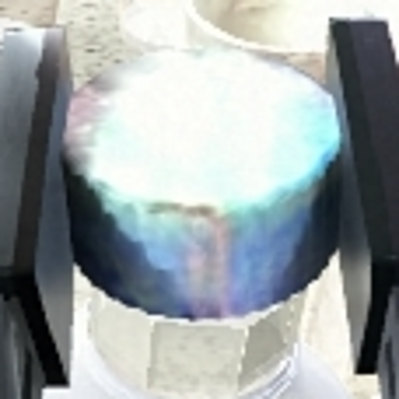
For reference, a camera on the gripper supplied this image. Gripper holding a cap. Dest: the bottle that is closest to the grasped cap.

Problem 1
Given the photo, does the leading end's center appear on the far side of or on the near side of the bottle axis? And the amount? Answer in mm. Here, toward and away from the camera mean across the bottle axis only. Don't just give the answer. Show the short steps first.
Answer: Leading end at (202, 224), bottle at (201, 249)
Gap along the axis ≈ 4.5 mm
Pushed straight on, it lands at (199, 251)
Its miss has a component of 2.4 px to the near side
Scale that way ≈ 5.31 px/mm
Offset = 2.4 / 5.31 = 0.5 mm
Final answer: Near side, 0.5 mm

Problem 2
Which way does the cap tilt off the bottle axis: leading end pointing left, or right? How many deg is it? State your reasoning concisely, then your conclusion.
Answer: Leading end at (202, 224)
10 mm back along its center line: (201, 159)
If it were straight, that would be at (211, 160)
The difference has a component of 10.3 px left
At about 8.62 px/mm, that's 10.3 / 8.62 = 1.2 mm
Its rear end leans asin(1.2 / 10) = 7° that way, so its leading end points right
Final answer: Right, 7°
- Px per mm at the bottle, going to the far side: 5.3
